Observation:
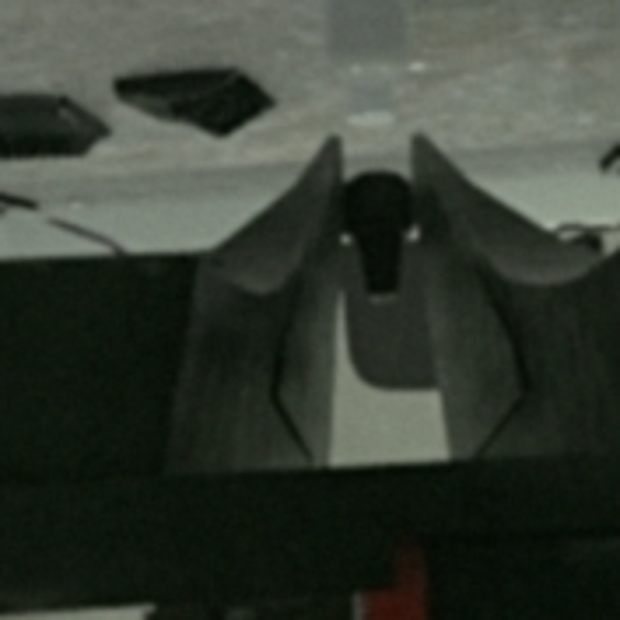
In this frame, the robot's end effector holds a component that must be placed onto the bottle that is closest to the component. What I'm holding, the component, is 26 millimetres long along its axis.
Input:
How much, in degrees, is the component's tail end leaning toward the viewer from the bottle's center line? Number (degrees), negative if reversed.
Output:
+20

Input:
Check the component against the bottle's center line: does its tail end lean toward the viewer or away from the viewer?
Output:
toward

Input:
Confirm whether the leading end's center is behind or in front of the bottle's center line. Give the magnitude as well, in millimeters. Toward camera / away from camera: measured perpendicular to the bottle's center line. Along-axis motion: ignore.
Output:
Can't tell exactly from this view: probably between 10 mm in front and 3 mm behind. I'd look again from closer, or from another side.

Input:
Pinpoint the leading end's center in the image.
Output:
(376, 186)

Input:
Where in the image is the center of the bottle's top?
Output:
(371, 119)

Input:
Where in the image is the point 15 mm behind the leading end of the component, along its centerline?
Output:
(380, 249)

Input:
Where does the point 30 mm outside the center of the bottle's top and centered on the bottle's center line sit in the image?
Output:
(378, 250)

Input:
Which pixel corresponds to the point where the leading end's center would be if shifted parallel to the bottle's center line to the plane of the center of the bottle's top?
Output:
(372, 115)

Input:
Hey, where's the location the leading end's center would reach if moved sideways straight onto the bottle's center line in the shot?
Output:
(375, 189)
